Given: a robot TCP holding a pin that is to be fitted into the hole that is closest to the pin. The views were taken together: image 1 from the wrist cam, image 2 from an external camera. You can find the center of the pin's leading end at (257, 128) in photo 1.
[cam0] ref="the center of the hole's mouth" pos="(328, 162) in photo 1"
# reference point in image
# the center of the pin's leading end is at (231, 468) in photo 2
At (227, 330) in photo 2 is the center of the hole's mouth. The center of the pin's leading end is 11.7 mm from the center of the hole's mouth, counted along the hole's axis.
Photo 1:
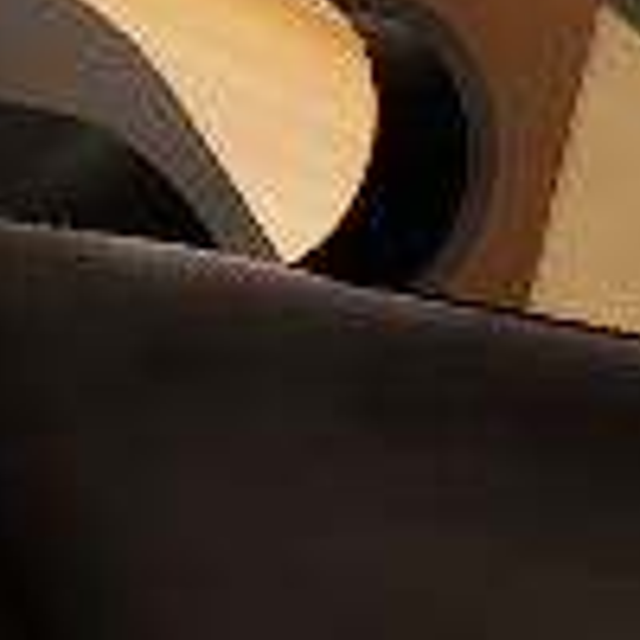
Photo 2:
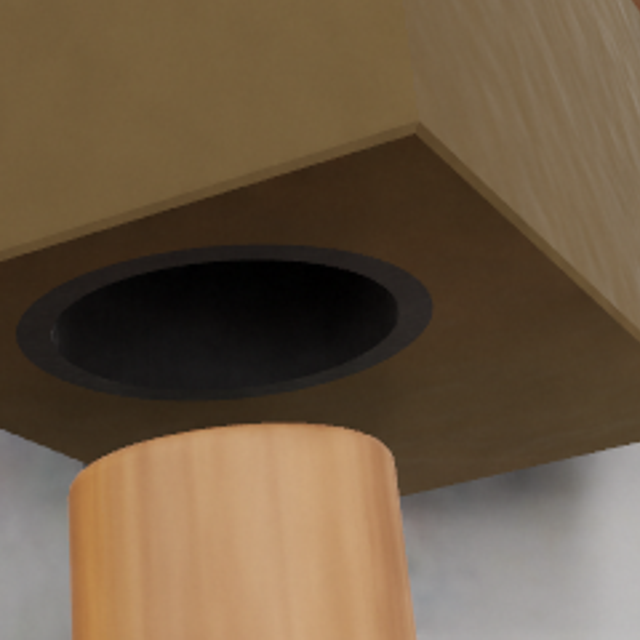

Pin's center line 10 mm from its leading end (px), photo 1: (187, 100)
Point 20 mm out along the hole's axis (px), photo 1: (202, 110)
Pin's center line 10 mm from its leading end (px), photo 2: (242, 594)
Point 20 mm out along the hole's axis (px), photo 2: (242, 570)
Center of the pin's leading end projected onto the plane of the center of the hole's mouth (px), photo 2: (223, 331)
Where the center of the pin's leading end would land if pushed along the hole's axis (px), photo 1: (329, 158)
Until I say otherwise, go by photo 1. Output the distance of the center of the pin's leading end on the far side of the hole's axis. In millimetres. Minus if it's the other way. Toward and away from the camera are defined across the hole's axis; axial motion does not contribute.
0.1
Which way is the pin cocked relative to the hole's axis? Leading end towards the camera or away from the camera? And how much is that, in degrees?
2° towards
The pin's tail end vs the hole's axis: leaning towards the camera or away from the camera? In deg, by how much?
2° away
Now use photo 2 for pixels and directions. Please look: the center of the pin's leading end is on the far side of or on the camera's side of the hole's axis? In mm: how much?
0.2 mm to the far side
